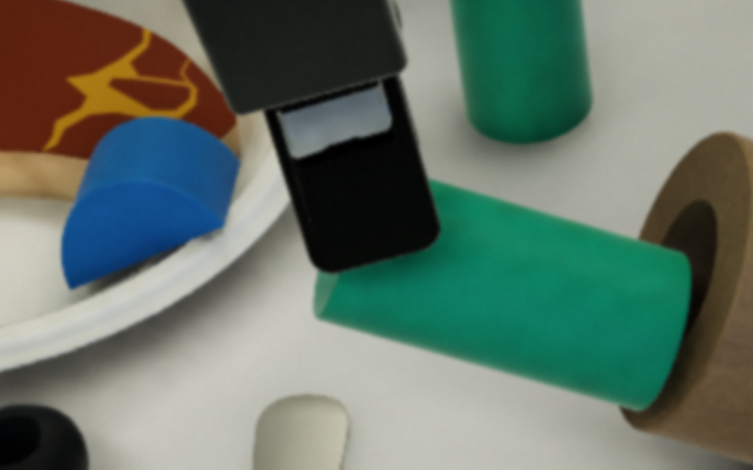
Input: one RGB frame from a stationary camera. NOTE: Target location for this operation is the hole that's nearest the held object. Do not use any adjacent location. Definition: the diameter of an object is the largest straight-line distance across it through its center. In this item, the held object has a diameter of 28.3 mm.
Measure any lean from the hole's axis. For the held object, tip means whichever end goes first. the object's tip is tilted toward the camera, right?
yes
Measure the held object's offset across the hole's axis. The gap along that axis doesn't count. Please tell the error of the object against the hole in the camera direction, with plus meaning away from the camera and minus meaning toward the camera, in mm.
-7.1 mm
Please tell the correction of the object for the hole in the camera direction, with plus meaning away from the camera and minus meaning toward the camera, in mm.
+7.1 mm
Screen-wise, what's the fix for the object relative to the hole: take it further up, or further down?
Take it further up on the screen.
